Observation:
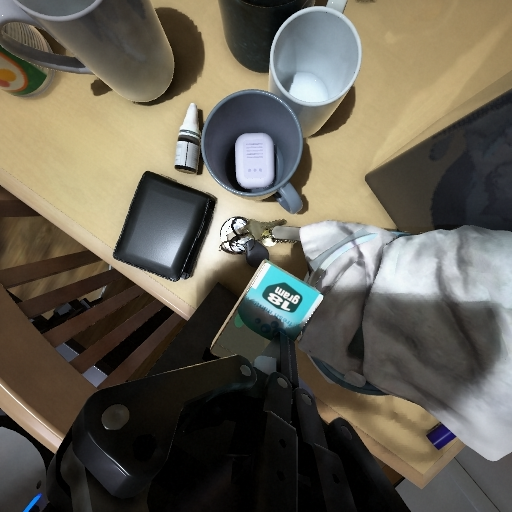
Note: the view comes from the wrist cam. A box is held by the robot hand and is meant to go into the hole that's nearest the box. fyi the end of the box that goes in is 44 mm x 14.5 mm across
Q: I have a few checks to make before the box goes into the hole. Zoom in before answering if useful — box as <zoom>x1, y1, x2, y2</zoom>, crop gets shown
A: <zoom>180, 200, 400, 420</zoom>
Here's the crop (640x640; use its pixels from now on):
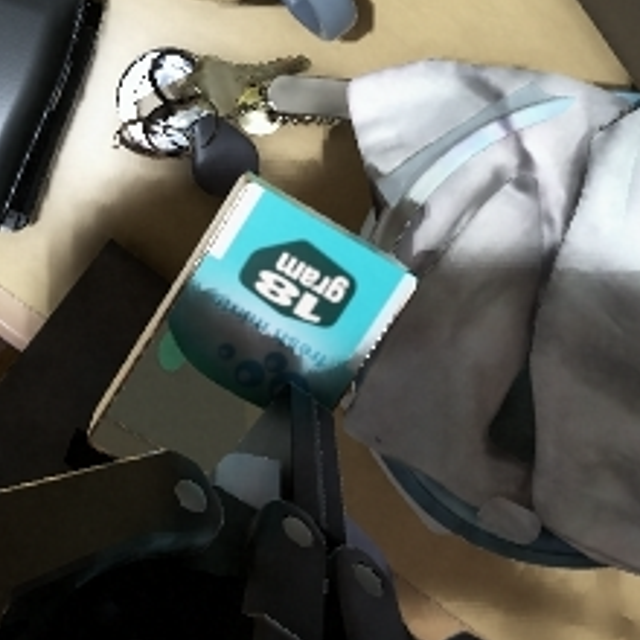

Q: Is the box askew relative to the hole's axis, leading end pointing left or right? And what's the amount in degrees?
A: Right, 7 degrees

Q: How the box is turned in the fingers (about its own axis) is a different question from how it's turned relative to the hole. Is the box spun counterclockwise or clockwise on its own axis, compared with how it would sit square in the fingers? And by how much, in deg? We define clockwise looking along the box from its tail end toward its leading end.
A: Clockwise, 1 degree

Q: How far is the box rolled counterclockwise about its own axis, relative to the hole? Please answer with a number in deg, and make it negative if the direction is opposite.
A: 0
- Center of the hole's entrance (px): (145,497)
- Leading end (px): (169,472)
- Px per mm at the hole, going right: 4.4
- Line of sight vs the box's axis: 62 degrees

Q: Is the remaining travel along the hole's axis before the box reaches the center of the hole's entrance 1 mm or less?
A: No
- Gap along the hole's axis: 10.4 mm
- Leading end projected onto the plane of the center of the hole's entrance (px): (142,505)
